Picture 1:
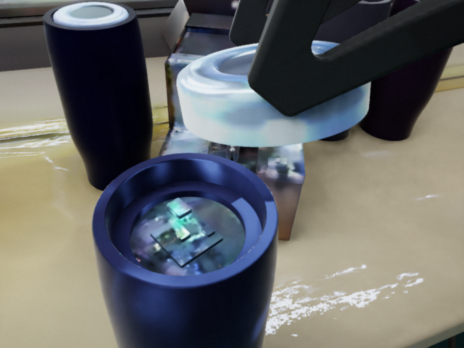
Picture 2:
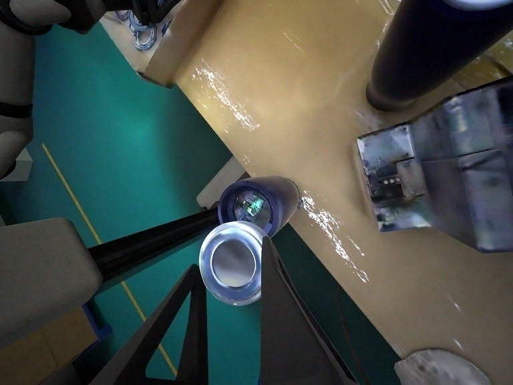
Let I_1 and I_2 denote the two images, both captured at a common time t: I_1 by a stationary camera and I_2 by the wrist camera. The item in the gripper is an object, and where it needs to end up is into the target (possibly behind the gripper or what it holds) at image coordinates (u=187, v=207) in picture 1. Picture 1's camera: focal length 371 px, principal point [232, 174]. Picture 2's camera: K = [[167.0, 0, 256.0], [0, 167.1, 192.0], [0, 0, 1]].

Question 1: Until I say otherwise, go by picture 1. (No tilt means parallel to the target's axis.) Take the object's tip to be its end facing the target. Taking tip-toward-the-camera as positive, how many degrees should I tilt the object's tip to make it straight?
-10 degrees

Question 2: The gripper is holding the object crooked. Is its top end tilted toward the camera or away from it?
away

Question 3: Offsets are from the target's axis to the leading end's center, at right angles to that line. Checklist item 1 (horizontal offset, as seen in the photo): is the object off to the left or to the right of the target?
Right

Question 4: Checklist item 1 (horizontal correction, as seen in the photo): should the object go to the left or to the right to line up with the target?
Left

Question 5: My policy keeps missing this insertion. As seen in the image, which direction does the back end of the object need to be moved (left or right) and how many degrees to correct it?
Right, 9 degrees

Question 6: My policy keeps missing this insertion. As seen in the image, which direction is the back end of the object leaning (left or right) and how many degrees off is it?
Left, 9 degrees

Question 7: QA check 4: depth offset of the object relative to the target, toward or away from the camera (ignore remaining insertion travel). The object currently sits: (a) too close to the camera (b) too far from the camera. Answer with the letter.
b

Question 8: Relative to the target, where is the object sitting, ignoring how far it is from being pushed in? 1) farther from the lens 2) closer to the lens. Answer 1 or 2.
1
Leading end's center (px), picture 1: [272, 106]
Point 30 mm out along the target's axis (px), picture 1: [184, 145]
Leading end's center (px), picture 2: [240, 257]
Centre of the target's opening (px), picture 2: [245, 214]
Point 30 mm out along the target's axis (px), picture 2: [231, 221]
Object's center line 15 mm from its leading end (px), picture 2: [233, 263]
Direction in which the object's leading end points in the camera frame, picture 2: [0.26, 0.10, 0.96]
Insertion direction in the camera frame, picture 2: [0.38, -0.11, 0.92]
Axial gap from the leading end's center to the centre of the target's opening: 43 mm
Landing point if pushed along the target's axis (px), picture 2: [259, 238]
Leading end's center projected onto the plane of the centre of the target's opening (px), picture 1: [260, 199]

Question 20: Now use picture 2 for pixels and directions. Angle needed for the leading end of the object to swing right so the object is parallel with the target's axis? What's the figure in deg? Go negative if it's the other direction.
+6

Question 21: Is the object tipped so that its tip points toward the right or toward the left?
Its tip points toward the left.

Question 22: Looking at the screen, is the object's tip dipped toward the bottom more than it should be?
Yes

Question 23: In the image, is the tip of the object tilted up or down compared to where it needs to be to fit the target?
down
